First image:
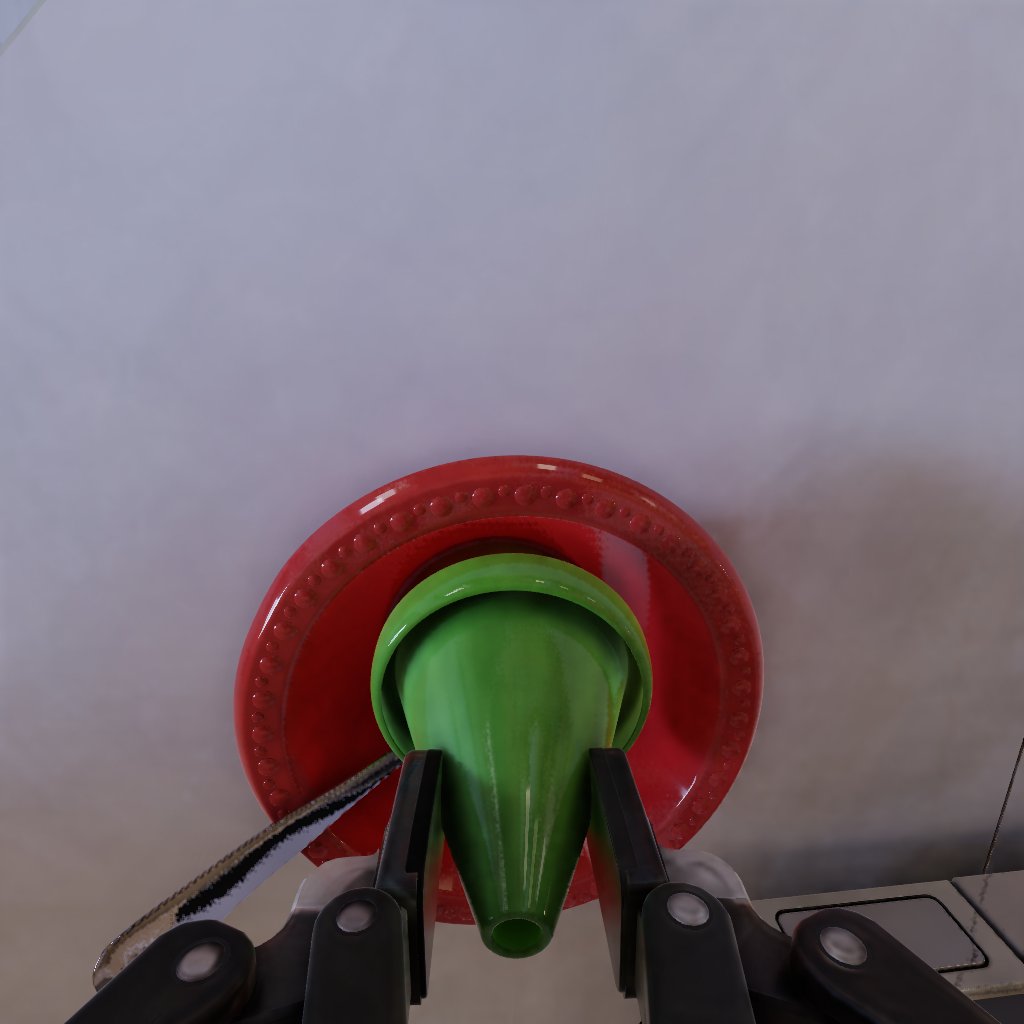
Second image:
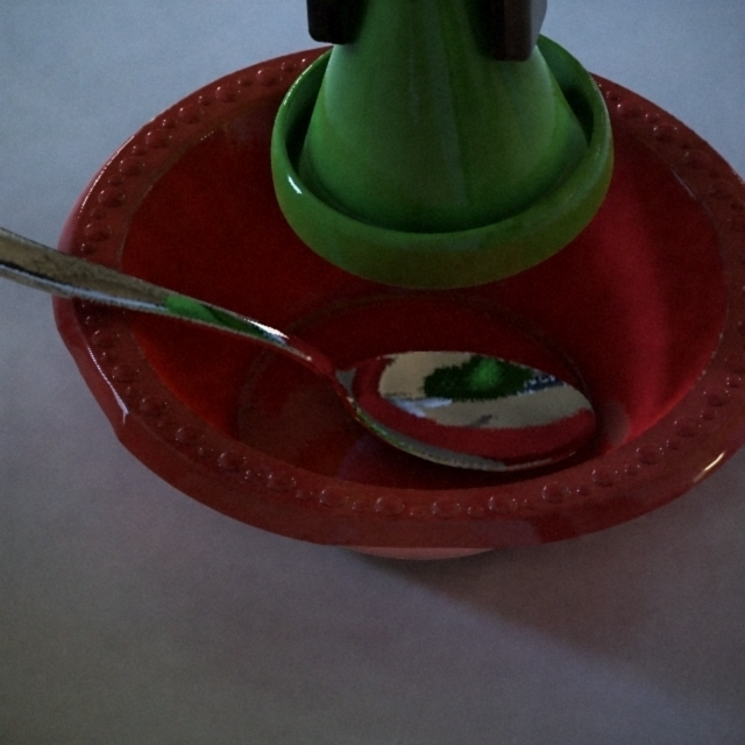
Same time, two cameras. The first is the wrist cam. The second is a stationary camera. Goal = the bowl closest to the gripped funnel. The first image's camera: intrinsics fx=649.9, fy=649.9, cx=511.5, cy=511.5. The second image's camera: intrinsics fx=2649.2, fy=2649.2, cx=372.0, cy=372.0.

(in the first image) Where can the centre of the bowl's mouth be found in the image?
(512, 728)

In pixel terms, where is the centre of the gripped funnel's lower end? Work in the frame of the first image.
(511, 670)

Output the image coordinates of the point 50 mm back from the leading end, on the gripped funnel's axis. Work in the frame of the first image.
(516, 835)

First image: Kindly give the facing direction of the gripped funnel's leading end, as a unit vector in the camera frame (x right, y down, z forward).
[-0.02, -0.40, 0.92]

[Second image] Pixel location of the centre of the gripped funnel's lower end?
(443, 167)

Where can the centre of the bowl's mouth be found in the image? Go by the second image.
(424, 260)

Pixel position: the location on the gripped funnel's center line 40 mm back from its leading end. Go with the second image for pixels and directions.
(428, 23)

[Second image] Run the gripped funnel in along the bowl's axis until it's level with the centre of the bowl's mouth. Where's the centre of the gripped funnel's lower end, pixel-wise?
(441, 189)

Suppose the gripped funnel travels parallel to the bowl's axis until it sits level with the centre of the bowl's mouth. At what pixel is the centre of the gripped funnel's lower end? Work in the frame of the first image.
(509, 658)

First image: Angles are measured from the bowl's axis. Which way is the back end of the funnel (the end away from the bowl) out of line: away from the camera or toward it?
Away from the camera

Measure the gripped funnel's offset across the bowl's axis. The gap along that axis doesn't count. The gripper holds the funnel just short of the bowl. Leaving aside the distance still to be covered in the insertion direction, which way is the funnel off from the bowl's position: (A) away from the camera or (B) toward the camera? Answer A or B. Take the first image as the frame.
B

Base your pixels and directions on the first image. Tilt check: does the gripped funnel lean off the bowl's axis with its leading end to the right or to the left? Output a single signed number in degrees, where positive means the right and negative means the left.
7
